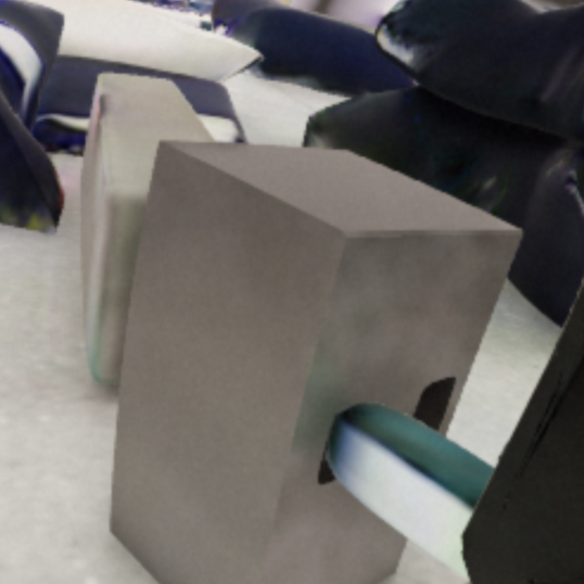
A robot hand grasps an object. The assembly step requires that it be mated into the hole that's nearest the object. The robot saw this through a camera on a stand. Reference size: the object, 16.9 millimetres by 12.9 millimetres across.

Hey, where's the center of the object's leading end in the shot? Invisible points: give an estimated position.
[339, 427]

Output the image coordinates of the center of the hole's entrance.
[347, 443]

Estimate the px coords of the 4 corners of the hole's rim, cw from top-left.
[334, 412], [381, 398], [358, 470], [313, 489]

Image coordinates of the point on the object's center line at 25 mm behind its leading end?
[443, 498]

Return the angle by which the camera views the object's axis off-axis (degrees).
61°

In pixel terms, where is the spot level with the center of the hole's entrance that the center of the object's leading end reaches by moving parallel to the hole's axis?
[334, 423]

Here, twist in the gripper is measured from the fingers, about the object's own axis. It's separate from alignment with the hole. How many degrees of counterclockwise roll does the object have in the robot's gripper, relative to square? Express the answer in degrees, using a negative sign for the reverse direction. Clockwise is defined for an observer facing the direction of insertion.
+9

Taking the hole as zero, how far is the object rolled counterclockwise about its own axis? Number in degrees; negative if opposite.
+5

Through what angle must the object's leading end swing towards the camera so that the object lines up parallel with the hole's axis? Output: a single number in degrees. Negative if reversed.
-2

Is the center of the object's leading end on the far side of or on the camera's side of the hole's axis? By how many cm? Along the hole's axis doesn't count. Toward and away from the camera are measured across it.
Camera's side, 0.82 cm

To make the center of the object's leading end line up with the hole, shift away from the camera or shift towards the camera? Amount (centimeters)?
Away, 0.82 cm
